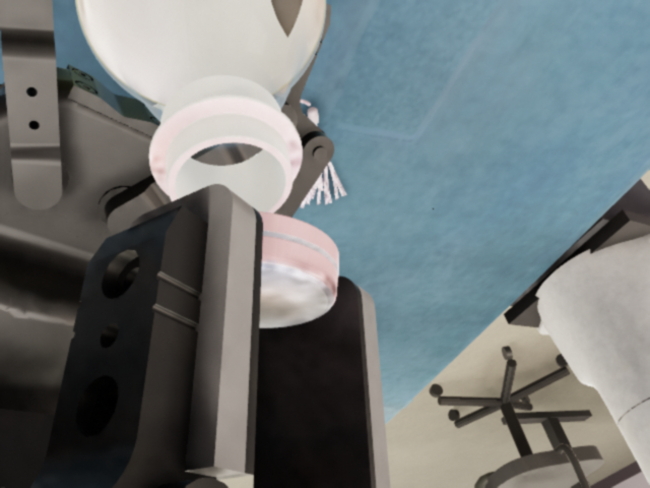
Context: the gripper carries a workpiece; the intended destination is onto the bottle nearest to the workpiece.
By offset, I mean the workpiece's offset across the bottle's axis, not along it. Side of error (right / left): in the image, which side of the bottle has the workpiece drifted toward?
Right
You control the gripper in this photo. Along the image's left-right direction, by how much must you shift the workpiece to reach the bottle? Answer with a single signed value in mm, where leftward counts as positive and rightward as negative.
+2.5 mm
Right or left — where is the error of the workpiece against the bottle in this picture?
Right
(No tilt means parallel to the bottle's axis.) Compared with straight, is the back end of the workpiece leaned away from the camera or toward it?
Away from the camera
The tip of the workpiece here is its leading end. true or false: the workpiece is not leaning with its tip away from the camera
true
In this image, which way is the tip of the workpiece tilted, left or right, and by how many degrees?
Right, 12.4 degrees
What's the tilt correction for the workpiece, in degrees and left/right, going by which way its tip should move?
12.4° left
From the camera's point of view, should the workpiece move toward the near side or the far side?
Toward the far side.
